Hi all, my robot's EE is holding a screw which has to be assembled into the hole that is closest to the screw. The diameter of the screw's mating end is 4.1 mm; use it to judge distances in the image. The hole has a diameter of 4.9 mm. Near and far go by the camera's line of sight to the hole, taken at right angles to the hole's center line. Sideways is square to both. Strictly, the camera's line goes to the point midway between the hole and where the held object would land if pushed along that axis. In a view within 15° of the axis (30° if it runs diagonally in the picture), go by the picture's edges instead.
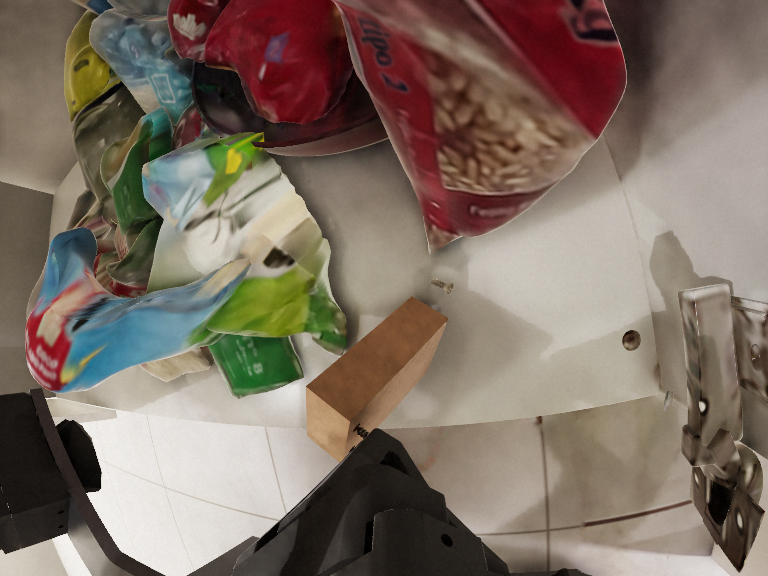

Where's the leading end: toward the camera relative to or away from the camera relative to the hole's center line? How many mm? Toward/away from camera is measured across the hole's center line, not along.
toward, 2 mm
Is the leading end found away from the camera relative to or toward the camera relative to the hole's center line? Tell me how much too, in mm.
toward, 2 mm
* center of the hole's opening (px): [356, 427]
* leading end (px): [357, 428]
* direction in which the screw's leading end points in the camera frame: [-0.78, -0.50, 0.38]
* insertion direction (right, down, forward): [-0.79, -0.48, 0.37]
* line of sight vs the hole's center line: 77°
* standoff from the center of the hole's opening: 1 mm
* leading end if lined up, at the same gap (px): [358, 428]
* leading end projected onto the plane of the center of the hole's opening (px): [355, 427]
